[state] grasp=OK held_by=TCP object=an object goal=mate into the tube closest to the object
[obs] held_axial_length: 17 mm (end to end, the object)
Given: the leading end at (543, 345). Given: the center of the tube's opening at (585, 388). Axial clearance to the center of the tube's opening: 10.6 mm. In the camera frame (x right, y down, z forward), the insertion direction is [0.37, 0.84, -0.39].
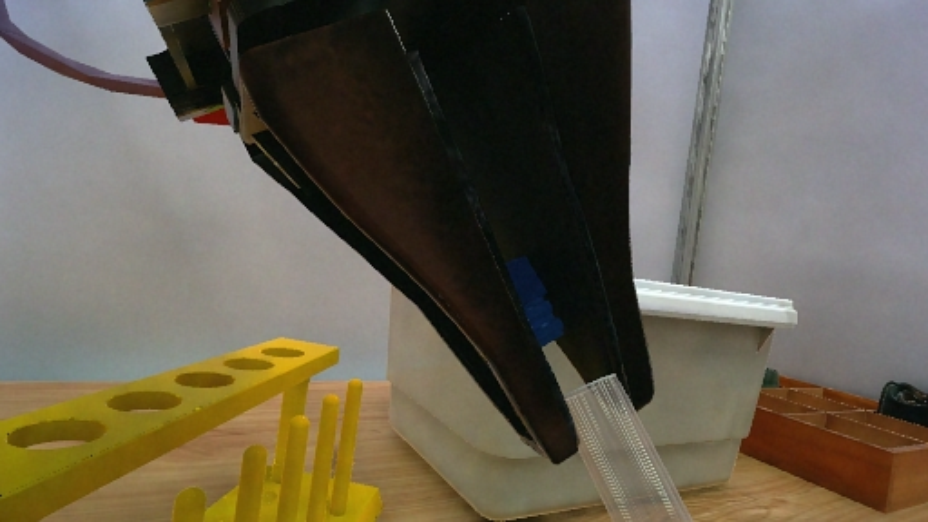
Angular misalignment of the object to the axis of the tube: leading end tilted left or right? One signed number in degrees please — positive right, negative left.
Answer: +6

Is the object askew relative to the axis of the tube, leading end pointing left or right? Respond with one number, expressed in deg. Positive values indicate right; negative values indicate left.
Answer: +6

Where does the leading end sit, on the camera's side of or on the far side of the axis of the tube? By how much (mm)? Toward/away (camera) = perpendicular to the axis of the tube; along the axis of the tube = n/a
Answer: Can't tell exactly from this view: somewhere between 5 mm to the camera's side and 11 mm to the far side. A closer look or another angle would help.

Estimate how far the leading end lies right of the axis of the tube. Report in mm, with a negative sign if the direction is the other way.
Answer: -4

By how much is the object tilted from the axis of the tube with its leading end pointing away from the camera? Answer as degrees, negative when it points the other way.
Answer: +12

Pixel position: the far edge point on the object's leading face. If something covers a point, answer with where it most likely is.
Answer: (542, 345)

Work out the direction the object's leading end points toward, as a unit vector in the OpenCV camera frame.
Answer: [0.51, 0.84, -0.19]

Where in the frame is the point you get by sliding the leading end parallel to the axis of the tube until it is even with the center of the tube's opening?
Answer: (568, 397)

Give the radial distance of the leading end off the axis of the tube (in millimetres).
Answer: 4 mm
